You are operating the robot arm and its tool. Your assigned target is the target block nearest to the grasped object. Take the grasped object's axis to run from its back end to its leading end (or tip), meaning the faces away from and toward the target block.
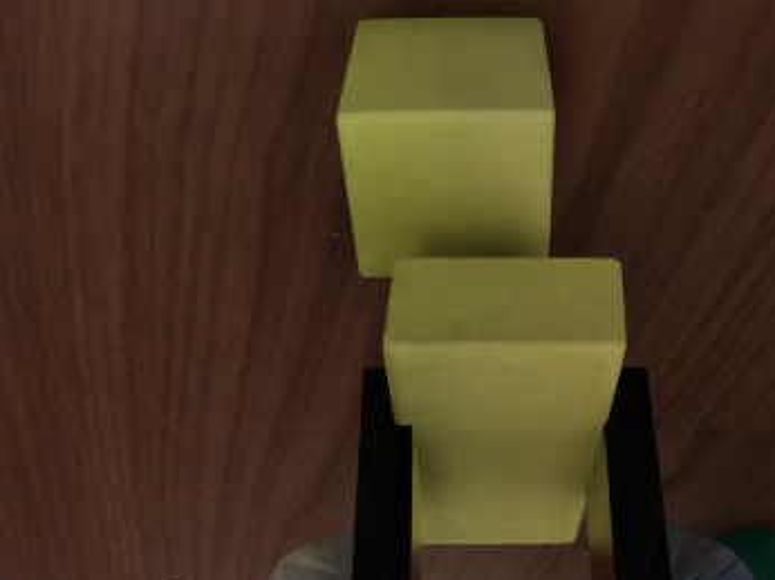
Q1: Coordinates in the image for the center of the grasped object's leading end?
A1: (501,383)
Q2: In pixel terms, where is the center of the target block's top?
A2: (449,202)
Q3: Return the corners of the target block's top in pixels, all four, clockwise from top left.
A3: (333,115), (560,112), (548,279), (356,282)
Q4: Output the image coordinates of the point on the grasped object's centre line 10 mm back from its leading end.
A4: (503,440)
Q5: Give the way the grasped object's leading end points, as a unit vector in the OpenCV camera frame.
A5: [-0.02, -0.85, 0.53]
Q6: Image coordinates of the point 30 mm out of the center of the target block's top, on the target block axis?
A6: (445,366)
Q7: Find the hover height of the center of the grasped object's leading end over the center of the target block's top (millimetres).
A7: 9.0 mm
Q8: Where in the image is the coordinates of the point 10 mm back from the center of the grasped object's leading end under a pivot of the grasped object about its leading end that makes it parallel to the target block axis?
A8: (503,435)
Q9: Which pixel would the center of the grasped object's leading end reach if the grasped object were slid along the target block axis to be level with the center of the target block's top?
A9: (500,340)
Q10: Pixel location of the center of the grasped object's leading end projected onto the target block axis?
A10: (448,245)
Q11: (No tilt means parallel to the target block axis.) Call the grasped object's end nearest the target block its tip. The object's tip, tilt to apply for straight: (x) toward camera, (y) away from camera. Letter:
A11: y
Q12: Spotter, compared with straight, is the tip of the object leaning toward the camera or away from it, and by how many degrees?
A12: Toward the camera, 7°
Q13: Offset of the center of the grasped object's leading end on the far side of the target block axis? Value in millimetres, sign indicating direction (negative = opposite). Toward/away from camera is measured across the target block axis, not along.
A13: 28.2
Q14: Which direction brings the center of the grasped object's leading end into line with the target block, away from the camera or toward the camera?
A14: Toward
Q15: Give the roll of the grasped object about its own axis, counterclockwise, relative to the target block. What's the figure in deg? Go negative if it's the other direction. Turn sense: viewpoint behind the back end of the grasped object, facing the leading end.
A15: 0
